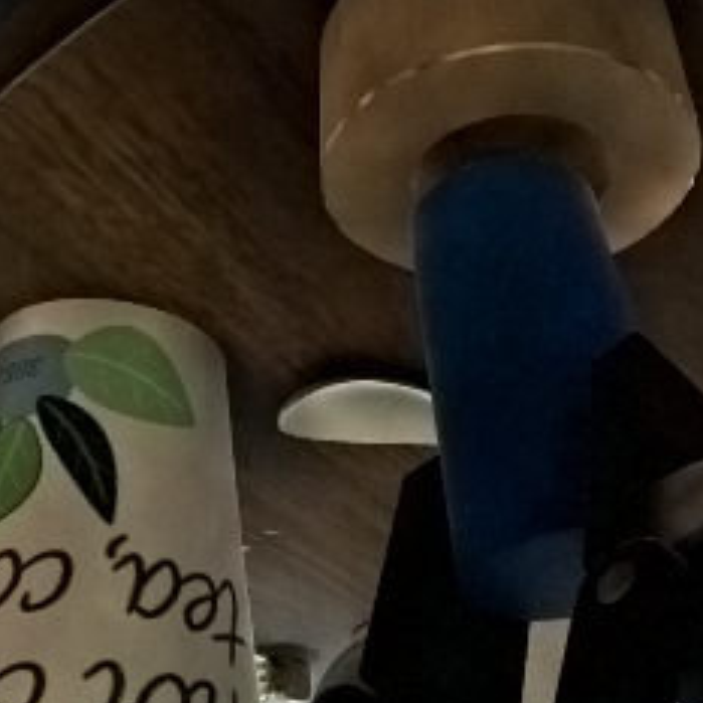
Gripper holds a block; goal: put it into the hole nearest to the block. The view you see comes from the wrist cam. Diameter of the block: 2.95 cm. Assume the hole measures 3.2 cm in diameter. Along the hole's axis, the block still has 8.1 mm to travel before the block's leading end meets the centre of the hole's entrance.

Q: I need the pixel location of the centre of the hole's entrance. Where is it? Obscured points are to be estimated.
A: (512, 179)
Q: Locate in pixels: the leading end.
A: (503, 222)
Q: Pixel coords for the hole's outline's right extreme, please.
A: (612, 168)
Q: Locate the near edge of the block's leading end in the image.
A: (494, 157)
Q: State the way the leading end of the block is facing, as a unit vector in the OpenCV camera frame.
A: [-0.12, -0.75, 0.65]
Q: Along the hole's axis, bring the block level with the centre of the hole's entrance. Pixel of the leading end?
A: (498, 181)
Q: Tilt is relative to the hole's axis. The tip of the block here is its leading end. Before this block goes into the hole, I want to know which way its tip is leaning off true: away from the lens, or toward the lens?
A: Away from the lens
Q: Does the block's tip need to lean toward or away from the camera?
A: It needs to lean toward the camera.
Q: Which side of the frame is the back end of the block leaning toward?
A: Right
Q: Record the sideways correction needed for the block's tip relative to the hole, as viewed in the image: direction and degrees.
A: Right, 4°
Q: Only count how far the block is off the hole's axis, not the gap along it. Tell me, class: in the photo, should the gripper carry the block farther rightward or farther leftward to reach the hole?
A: It should carry it farther rightward.
